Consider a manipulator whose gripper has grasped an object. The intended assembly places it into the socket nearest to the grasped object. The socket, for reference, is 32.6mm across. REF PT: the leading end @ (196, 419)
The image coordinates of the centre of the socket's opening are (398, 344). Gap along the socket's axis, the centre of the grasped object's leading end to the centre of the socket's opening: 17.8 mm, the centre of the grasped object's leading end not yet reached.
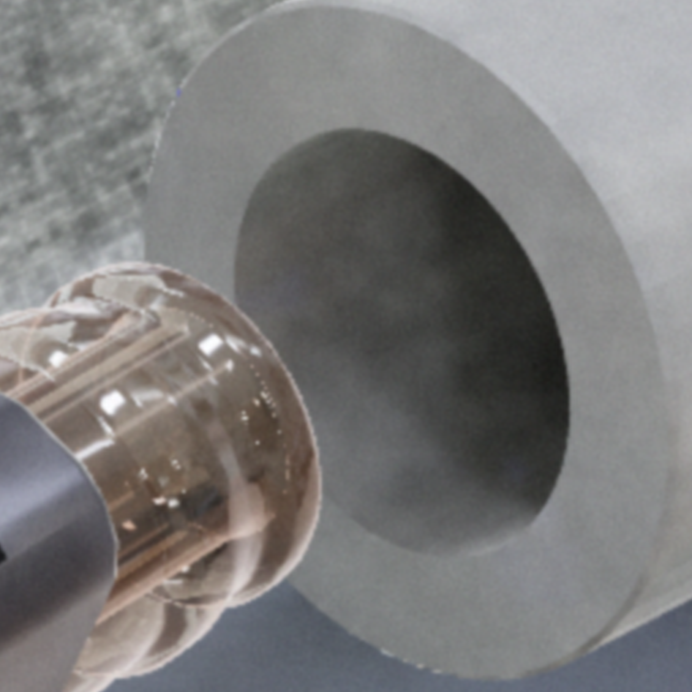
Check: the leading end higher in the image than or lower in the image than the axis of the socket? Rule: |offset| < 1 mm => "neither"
Higher
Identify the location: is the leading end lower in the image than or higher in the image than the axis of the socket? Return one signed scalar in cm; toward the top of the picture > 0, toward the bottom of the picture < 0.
0.13
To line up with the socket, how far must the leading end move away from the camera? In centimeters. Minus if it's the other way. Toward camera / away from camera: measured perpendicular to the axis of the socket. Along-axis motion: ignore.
-0.30
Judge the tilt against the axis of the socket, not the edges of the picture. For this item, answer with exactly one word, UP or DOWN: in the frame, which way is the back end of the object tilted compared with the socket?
DOWN
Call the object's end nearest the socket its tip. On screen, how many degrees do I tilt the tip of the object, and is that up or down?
5°, down
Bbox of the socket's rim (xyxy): [234, 129, 569, 556]
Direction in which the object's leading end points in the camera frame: [0.66, -0.40, 0.64]
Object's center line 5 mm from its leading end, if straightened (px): (147, 442)
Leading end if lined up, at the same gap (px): (229, 424)
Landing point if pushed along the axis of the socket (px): (365, 340)
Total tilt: 5 degrees
